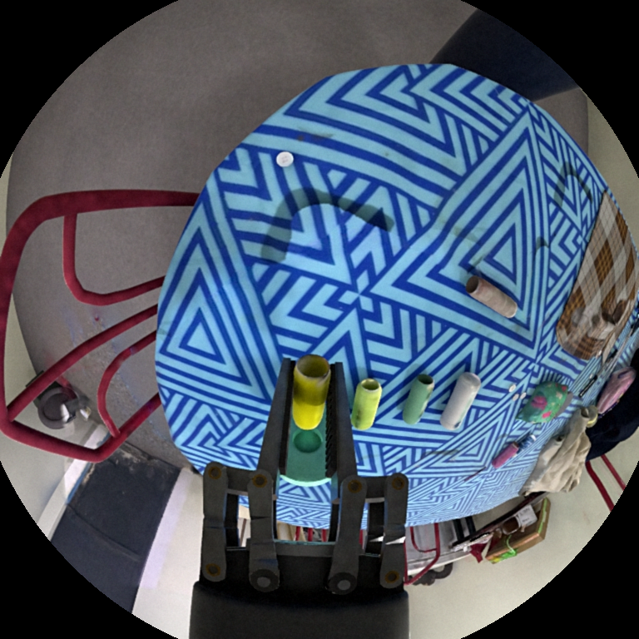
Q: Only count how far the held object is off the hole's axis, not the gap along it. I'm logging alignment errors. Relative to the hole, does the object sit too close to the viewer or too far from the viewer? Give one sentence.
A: It sits too far from the viewer.
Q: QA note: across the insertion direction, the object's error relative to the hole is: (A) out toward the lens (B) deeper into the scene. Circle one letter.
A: B
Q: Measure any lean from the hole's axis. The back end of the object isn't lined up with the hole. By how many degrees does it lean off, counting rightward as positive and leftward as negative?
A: +3.5°
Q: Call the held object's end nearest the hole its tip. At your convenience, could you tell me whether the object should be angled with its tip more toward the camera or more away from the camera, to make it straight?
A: Away
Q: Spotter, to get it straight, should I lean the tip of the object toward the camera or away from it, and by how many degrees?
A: Away from the camera, 4.7°
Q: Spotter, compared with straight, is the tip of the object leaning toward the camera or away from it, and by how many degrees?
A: Toward the camera, 4.7°
